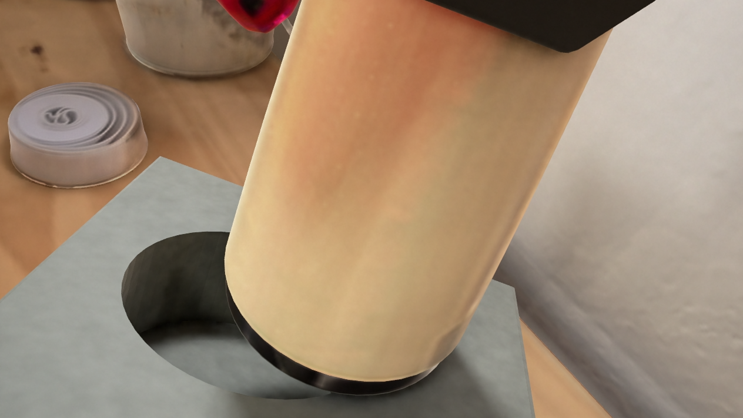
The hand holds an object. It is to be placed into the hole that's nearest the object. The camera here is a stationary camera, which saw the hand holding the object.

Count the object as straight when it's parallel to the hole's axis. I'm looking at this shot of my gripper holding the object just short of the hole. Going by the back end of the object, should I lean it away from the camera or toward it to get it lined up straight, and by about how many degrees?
Away from the camera, 16°

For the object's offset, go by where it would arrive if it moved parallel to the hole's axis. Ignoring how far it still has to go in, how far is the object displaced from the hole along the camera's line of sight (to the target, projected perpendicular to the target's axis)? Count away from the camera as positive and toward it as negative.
+2.6 mm

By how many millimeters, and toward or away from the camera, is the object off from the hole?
2.6 mm away from the camera.

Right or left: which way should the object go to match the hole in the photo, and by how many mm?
Left, 17.3 mm
